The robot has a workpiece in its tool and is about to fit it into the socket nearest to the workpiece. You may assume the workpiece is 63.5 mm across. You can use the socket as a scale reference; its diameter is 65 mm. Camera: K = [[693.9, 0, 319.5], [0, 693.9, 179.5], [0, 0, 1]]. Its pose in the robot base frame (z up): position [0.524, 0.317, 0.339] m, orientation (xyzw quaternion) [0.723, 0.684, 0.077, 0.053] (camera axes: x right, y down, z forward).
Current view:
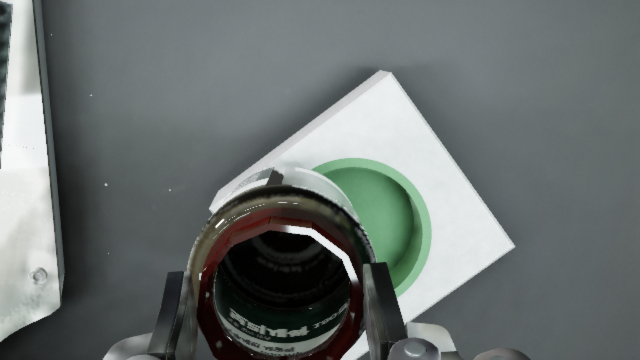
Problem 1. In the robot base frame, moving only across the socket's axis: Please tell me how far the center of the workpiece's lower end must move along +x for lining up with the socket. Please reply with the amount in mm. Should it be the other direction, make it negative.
+4
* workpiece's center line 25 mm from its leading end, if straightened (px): (287, 250)
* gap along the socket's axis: 6 mm
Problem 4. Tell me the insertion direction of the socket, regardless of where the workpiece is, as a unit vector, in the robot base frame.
[0.00, 0.00, -1.00]
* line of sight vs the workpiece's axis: 10 deg
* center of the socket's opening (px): (352, 236)
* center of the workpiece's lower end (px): (287, 235)
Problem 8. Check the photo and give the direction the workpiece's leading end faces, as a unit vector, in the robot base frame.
[0.08, 0.01, -1.00]
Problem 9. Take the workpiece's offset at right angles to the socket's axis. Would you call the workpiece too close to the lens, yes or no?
Yes
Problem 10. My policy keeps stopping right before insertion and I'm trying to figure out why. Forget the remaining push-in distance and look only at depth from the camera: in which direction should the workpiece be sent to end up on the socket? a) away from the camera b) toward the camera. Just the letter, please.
a
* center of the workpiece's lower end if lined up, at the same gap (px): (353, 239)
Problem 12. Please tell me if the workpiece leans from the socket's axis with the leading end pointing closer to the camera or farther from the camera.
farther
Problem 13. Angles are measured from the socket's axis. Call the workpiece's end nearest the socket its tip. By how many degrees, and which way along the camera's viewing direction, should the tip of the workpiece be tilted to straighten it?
5° toward the camera
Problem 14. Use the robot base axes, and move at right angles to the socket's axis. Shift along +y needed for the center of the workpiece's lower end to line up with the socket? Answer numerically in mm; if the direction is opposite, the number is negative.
+29
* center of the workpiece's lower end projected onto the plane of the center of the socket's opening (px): (288, 231)
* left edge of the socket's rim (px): (282, 247)
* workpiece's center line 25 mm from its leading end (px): (286, 246)
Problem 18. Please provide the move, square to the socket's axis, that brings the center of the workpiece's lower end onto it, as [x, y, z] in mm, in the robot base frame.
[4.1, 29.4, 0.0]
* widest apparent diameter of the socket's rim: 141 px
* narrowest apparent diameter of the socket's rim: 135 px
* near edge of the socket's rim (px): (342, 167)
